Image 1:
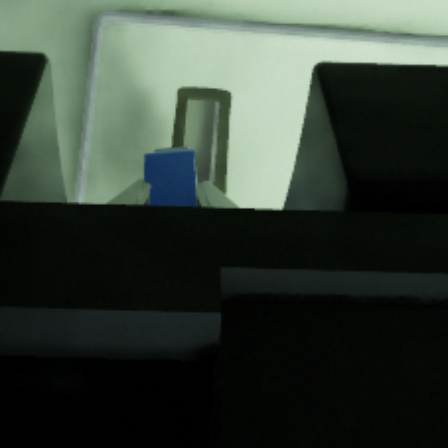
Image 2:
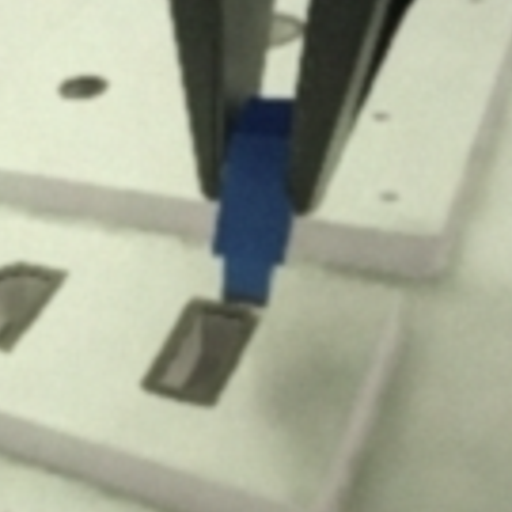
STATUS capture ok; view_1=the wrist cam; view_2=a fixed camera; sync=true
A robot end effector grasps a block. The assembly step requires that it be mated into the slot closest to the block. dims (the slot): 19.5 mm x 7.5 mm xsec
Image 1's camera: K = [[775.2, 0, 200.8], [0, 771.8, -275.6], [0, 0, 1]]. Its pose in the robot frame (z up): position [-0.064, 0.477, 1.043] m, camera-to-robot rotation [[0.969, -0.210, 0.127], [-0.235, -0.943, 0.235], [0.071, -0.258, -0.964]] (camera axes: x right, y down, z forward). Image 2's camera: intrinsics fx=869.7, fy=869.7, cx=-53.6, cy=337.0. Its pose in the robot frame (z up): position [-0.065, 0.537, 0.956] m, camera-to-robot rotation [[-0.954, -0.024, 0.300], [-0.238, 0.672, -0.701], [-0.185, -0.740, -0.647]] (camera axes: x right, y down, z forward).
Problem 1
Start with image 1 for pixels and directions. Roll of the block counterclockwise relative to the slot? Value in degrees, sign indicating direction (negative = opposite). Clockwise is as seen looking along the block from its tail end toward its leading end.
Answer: +9
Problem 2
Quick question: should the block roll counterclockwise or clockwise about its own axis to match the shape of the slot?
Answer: Clockwise
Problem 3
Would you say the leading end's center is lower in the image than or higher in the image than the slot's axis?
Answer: Lower
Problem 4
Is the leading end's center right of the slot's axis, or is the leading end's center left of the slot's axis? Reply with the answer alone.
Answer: Left
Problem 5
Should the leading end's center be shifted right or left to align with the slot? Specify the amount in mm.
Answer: Right, 6 mm
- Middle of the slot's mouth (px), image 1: [200, 148]
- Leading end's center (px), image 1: [173, 198]
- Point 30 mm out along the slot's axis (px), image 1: [211, 192]
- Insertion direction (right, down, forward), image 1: [-0.07, 0.26, 0.96]
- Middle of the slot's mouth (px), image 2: [202, 349]
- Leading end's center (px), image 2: [254, 265]
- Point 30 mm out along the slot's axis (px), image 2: [203, 192]
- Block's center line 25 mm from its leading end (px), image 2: [271, 121]
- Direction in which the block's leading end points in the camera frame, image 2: [0.15, 0.71, 0.69]
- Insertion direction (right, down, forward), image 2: [0.18, 0.74, 0.65]
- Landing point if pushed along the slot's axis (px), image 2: [250, 333]
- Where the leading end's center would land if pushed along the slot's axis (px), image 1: [171, 177]
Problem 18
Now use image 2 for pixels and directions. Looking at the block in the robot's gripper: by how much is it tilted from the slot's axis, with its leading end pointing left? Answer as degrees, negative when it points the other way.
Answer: +3
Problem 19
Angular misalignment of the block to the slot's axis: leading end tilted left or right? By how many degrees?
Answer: Left, 3 deg
